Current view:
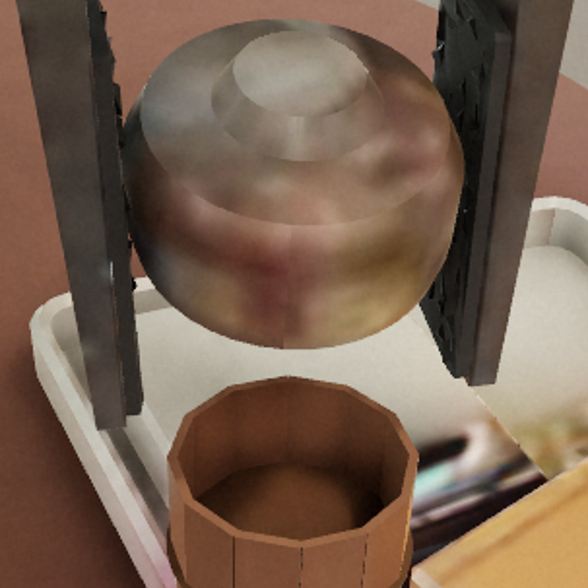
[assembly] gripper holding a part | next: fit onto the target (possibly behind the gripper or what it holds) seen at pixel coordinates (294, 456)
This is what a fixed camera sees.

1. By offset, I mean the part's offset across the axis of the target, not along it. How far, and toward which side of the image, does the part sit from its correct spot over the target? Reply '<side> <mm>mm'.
left 2.0mm
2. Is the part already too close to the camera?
No
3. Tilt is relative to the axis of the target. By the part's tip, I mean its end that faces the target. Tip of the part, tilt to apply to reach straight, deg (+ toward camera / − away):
11.1°
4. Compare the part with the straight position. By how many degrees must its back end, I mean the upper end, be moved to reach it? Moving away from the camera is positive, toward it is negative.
+11.1°
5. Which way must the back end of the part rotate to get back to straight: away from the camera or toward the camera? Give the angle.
Away from the camera, 11.1°
